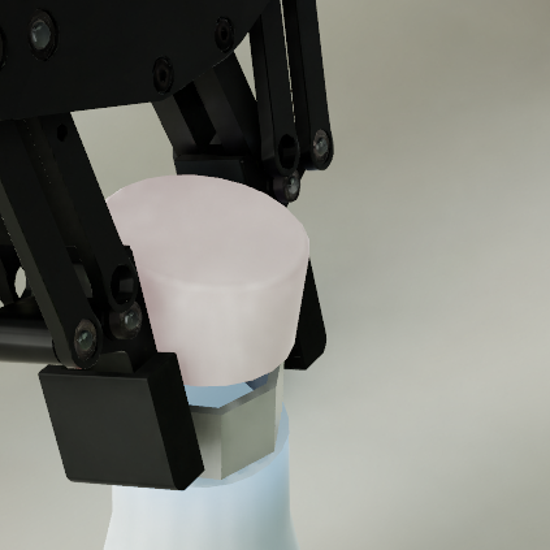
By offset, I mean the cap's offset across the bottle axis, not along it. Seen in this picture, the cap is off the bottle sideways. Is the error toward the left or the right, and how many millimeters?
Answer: Toward the left, 1.5 mm
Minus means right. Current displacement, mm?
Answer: 1.5 mm
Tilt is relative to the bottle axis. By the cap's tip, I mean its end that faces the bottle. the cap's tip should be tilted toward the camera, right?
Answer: no
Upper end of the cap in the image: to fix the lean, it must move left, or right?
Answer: left
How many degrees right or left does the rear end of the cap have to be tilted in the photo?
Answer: 7° left.
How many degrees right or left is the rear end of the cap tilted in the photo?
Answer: 7° right.
